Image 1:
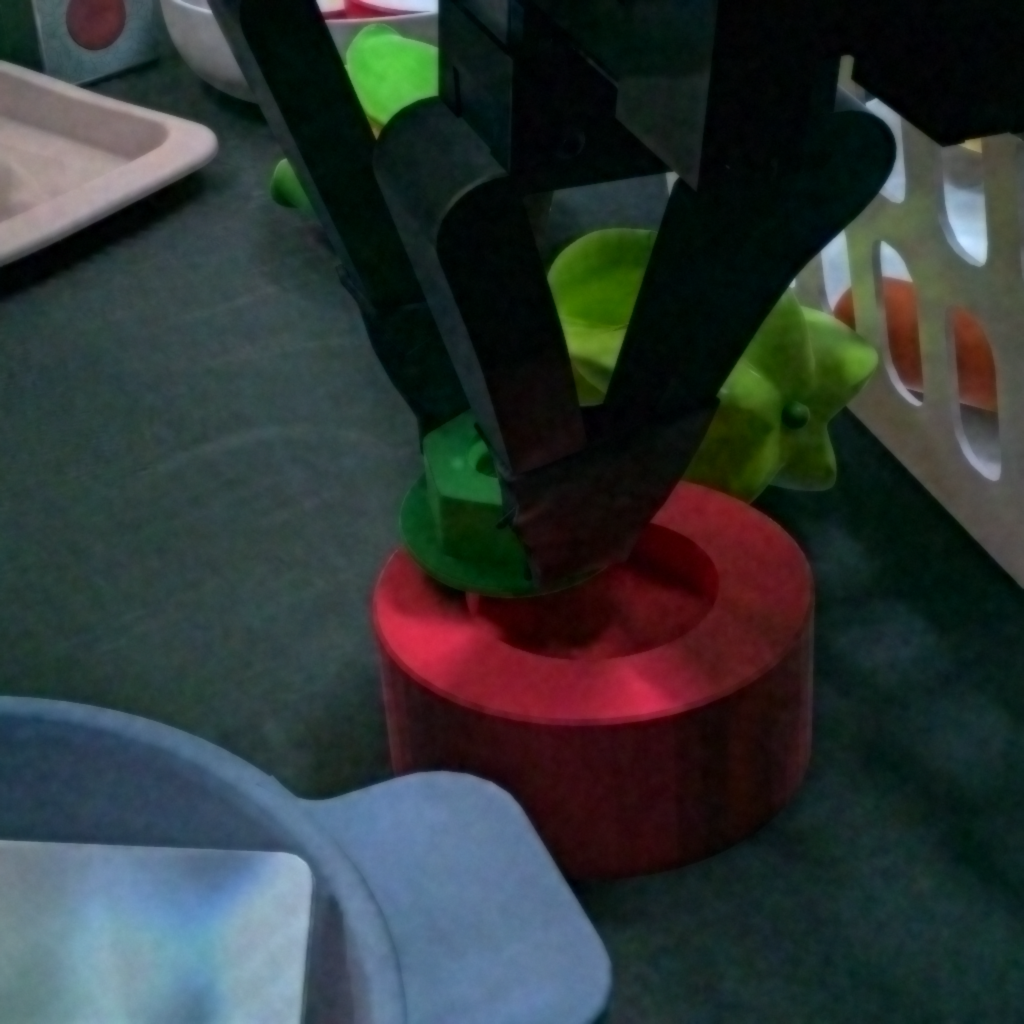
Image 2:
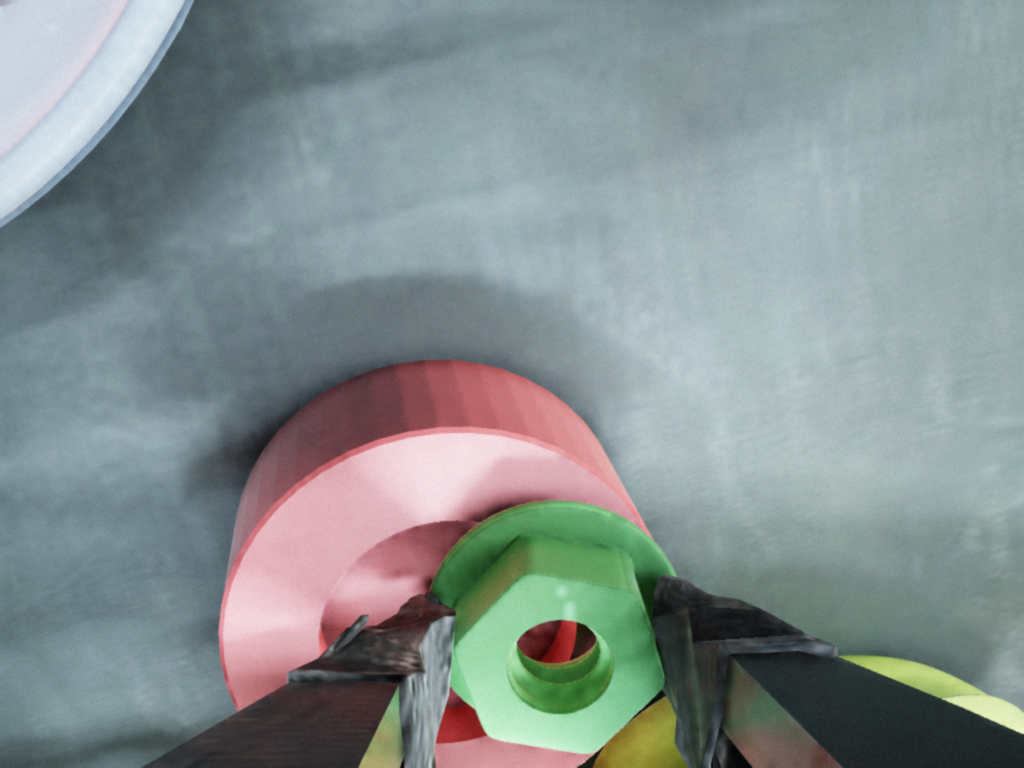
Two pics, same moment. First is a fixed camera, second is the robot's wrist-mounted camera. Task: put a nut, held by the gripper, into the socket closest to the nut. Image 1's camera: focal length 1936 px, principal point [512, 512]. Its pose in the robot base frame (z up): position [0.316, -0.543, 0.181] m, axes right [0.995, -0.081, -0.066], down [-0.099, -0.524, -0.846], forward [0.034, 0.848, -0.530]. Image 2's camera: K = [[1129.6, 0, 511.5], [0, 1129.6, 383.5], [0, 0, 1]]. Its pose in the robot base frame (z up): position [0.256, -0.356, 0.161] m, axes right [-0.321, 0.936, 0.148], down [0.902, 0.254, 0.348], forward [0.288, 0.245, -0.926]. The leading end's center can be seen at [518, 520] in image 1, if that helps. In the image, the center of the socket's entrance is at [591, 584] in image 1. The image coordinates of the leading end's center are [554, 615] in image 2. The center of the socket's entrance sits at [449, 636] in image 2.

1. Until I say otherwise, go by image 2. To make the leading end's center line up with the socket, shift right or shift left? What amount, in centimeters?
left, 1.4 cm
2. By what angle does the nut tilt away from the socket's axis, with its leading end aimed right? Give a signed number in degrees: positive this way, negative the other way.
7
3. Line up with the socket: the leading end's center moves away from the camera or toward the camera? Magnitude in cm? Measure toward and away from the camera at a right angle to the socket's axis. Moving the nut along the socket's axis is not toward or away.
away, 0.2 cm
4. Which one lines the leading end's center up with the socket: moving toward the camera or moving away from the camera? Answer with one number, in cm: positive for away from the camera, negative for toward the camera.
0.2
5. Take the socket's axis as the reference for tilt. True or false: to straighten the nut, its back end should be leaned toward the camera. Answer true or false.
false
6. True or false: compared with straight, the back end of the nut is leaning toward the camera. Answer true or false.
true
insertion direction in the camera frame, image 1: [0.07, 0.85, 0.53]
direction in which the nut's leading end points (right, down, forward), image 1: [0.07, 0.76, 0.64]
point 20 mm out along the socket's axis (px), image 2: [465, 727]
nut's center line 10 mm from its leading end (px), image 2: [558, 654]
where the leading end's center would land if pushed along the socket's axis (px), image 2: [548, 597]
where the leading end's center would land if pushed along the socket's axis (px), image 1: [520, 547]
